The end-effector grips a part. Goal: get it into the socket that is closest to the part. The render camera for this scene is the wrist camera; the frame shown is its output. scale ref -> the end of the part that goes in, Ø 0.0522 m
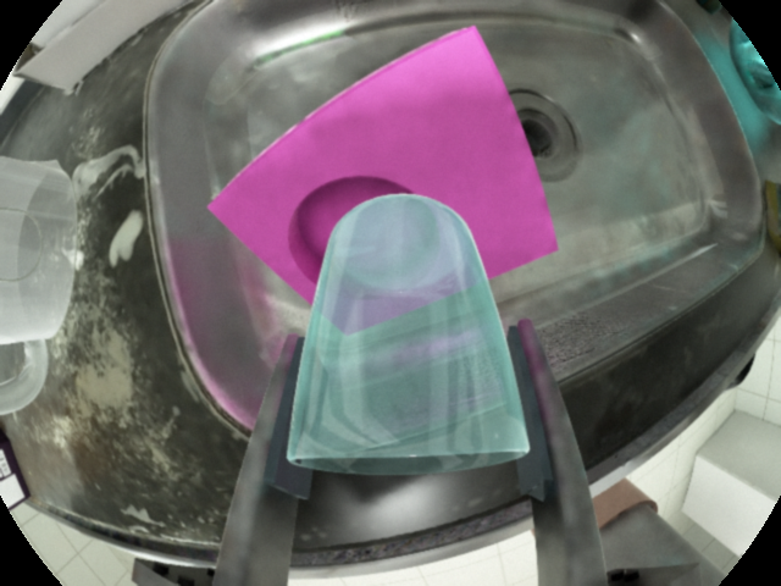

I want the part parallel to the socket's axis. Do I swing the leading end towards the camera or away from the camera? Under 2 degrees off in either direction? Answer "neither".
Away
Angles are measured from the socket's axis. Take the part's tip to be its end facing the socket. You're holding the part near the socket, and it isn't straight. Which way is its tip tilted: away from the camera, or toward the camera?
toward
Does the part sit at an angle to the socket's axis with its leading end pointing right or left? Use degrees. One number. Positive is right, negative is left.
-1
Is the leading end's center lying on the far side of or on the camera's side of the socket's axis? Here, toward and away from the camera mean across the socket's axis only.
Camera's side
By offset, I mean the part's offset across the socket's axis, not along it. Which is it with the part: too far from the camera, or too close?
Too close to the camera, 3.8 mm.
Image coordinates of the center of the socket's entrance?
(363, 247)
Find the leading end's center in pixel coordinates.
(400, 250)
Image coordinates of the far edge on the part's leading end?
(396, 292)
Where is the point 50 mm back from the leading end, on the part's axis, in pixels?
(406, 387)
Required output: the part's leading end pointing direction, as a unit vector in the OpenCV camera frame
[-0.01, -0.79, 0.61]
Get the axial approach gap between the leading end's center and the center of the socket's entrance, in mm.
6.2 mm
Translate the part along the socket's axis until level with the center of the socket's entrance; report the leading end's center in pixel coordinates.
(400, 240)
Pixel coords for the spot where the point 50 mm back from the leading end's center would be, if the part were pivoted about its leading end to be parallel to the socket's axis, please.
(406, 377)
